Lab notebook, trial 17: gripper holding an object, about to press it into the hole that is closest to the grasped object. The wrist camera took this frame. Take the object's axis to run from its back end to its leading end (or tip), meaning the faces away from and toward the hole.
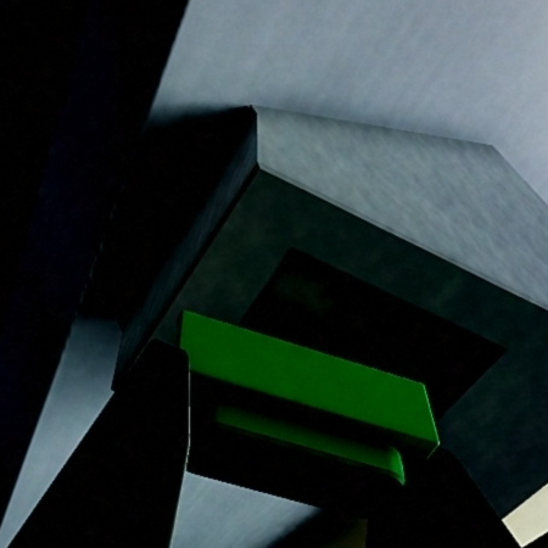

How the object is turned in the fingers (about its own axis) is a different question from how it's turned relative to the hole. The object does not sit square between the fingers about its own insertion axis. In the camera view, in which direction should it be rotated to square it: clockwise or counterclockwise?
Clockwise

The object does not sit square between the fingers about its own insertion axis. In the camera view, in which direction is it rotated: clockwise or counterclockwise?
Counterclockwise

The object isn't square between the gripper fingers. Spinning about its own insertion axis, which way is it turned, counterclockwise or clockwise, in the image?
counterclockwise

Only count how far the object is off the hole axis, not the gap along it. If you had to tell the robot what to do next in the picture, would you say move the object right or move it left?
I'd say move it right.

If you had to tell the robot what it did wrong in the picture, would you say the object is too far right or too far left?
I'd say it's too far left.

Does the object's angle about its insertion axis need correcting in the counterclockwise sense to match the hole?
No.

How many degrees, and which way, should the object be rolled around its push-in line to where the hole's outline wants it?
8° clockwise.

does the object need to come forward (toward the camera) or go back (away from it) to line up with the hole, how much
back, 8 mm

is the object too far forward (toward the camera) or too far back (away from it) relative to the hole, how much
too far forward, 8 mm

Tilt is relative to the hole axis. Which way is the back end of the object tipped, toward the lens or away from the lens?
Away from the lens

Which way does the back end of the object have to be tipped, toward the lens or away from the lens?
Toward the lens

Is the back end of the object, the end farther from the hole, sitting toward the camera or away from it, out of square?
Away from it
